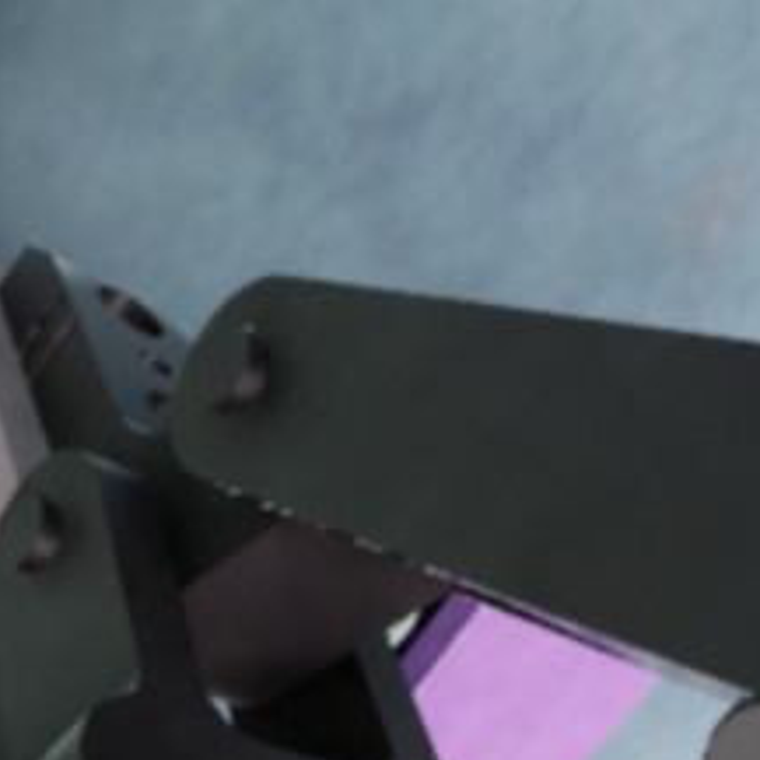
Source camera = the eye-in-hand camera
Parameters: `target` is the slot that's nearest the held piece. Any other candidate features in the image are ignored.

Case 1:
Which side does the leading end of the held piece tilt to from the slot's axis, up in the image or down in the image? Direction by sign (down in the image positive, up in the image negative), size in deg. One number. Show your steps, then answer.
Leading end at (392, 623)
10 mm back along its center line: (335, 601)
If it were straight, that would be at (330, 612)
The difference has a component of 12.1 px up in the image
At about 8.47 px/mm, that's 12.1 / 8.47 = 1.4 mm
Its back end leans asin(1.4 / 10) = 8° that way, so its leading end points down in the image
Final answer: +8
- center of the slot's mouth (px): (398, 626)
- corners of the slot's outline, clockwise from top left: (432, 542), (459, 583), (364, 707), (341, 665)
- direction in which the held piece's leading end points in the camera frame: [0.70, 0.33, 0.63]
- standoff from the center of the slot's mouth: 1.4 mm
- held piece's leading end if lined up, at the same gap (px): (389, 624)
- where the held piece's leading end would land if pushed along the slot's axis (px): (400, 625)
